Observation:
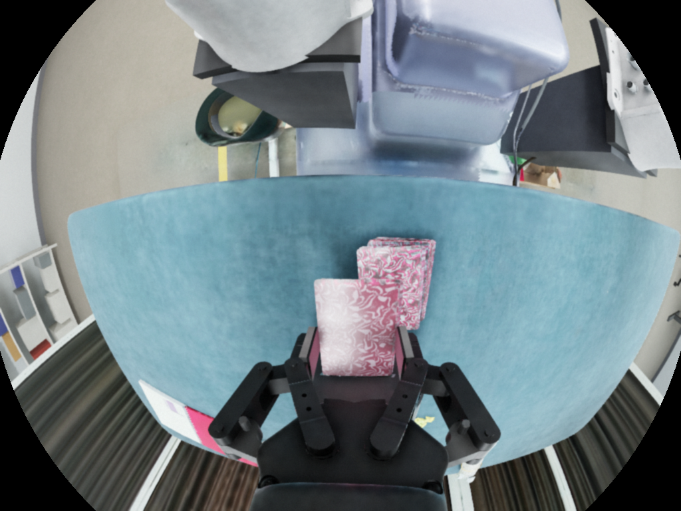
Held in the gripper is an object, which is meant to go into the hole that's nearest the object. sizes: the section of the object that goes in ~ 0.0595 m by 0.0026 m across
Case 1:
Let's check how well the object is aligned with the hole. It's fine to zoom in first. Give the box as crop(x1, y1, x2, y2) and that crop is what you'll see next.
crop(280, 270, 430, 420)
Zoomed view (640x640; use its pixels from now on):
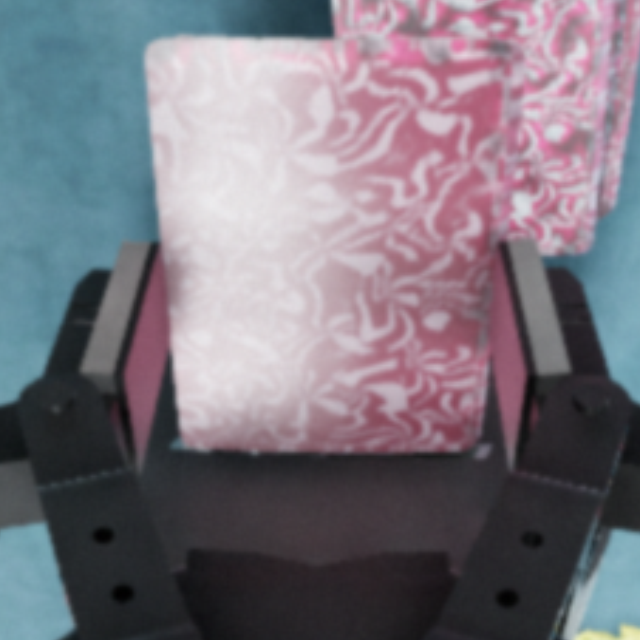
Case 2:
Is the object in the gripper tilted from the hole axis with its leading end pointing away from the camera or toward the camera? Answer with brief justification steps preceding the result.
Leading end at (331, 452)
50 mm back along its center line: (336, 252)
If it were straight, that would be at (337, 256)
The difference has a component of 4.8 px away from the camera
At about 3.48 px/mm, that's 4.8 / 3.48 = 1.4 mm
Its rear end leans asin(1.4 / 50) = 2° that way, so its leading end points toward the camera
So: toward
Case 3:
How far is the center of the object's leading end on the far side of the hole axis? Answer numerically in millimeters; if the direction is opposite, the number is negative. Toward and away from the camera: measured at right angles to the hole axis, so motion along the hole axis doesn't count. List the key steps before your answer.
Leading end at (331, 452), hole at (331, 450)
Gap along the axis ≈ 3.3 mm
Pushed straight in, it lands at (331, 463)
Its miss has a component of 12.6 px toward the camera
Scale that way ≈ 3.57 px/mm
Offset = 12.6 / 3.57 = 3.5 mm
So: -3.5
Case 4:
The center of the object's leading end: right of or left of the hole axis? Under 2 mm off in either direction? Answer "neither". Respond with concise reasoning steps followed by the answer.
Leading end at (331, 452), hole at (331, 450)
Gap along the axis ≈ 3.3 mm
Pushed straight in, it lands at (331, 463)
Its miss has a component of 0.0 px left
Scale that way ≈ 4.97 px/mm
Offset = 0.0 / 4.97 = 0.0 mm
So: neither
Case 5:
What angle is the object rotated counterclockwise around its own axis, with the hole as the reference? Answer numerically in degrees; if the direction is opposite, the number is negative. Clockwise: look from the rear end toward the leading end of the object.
1
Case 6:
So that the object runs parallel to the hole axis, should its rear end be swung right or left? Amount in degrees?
0°
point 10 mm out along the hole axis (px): (332, 417)
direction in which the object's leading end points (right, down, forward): [0.02, 0.95, 0.31]
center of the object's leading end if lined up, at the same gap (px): (331, 439)
